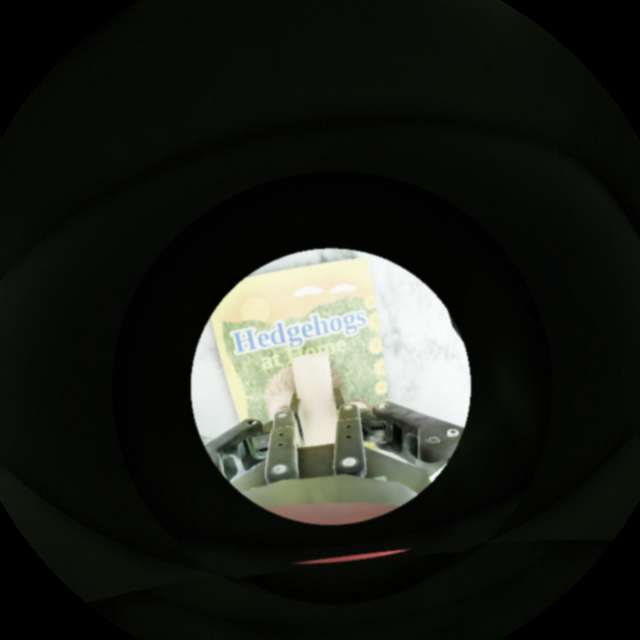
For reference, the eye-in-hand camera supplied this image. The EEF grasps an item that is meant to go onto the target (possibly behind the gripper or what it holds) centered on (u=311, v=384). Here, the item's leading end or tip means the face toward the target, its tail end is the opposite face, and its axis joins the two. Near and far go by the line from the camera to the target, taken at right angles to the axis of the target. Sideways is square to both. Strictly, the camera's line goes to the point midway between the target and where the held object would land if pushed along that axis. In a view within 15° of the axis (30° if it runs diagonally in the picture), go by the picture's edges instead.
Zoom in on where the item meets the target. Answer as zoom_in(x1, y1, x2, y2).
zoom_in(180, 250, 550, 620)
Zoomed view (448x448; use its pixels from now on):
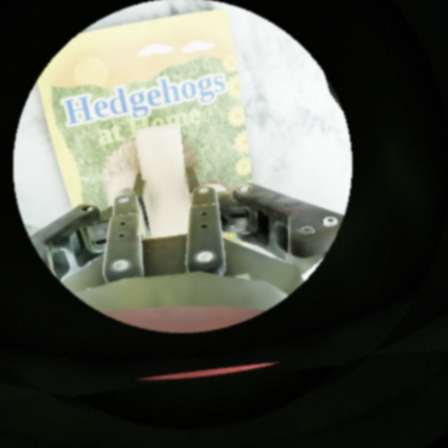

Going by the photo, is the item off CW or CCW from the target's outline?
It's off 4° CW.

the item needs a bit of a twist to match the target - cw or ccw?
ccw

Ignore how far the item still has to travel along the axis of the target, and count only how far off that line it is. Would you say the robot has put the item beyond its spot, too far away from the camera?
Yes

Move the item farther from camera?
No

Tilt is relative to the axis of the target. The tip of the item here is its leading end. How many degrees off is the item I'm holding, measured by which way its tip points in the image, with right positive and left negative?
11°

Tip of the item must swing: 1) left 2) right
1

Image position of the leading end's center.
(166, 182)

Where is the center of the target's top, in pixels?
(159, 162)

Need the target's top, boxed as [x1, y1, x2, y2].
[29, 7, 257, 286]

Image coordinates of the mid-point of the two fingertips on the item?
(167, 184)

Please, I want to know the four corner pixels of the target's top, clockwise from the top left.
(29, 43), (227, 7), (257, 240), (101, 286)

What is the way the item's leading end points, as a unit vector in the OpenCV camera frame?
[-0.01, -0.09, 1.00]

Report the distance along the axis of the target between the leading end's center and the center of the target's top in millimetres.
15.1 mm

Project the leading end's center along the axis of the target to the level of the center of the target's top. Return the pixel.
(161, 174)
